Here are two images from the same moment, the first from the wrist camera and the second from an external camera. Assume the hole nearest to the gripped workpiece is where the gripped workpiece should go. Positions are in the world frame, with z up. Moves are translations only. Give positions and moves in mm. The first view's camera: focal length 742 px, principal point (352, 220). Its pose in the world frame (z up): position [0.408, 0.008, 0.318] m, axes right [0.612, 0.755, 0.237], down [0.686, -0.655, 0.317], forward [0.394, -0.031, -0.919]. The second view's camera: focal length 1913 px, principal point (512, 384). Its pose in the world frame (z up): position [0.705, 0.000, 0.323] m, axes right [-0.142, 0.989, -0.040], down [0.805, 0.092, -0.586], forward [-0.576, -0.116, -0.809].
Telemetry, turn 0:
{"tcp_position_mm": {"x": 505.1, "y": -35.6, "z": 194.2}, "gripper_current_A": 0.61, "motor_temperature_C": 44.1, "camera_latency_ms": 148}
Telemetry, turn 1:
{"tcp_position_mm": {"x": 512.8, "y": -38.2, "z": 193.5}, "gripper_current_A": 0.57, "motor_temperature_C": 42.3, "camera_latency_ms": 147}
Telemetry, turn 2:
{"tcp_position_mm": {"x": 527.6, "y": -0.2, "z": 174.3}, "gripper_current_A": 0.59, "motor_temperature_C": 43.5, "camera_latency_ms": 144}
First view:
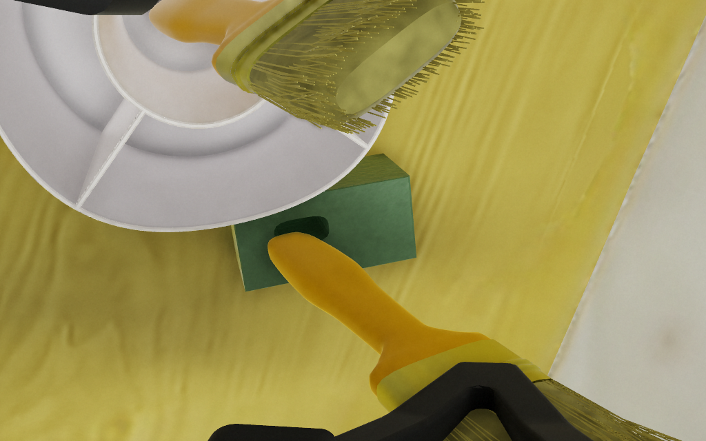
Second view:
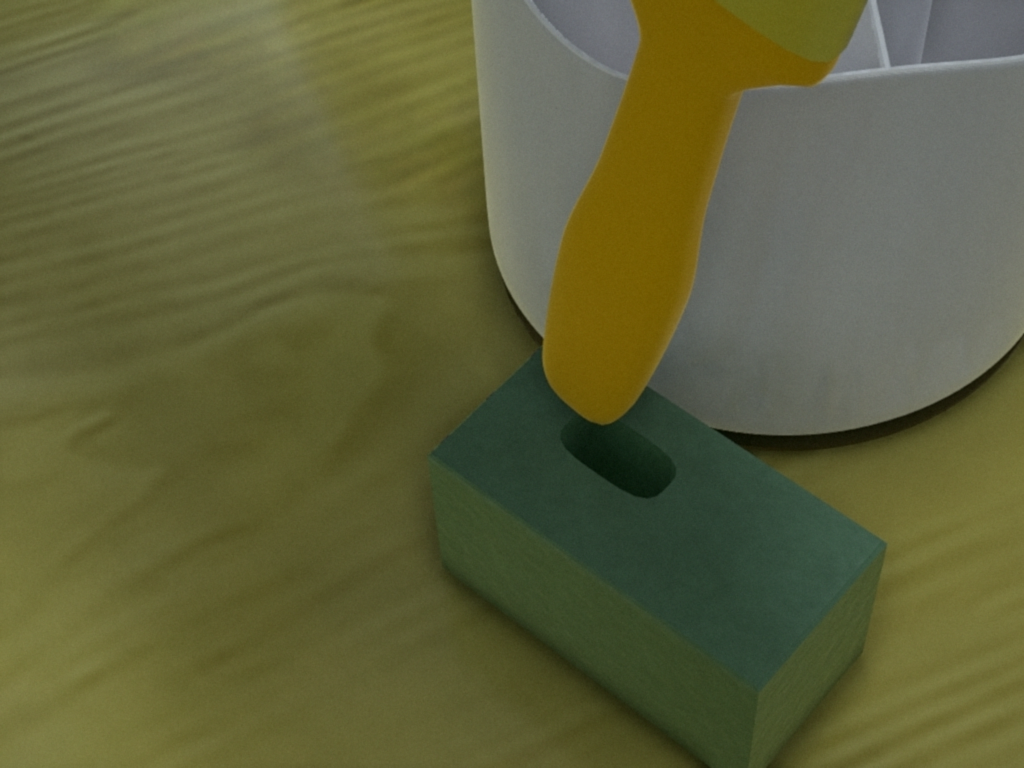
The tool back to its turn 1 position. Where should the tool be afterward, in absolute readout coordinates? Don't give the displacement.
{"x": 512.8, "y": -38.2, "z": 193.5}
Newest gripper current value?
0.59 A
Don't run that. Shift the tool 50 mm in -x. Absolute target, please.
{"x": 477.6, "y": -0.2, "z": 174.3}
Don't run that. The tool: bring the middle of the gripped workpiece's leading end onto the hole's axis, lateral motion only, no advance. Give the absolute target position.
{"x": 533.0, "y": 7.0, "z": 174.3}
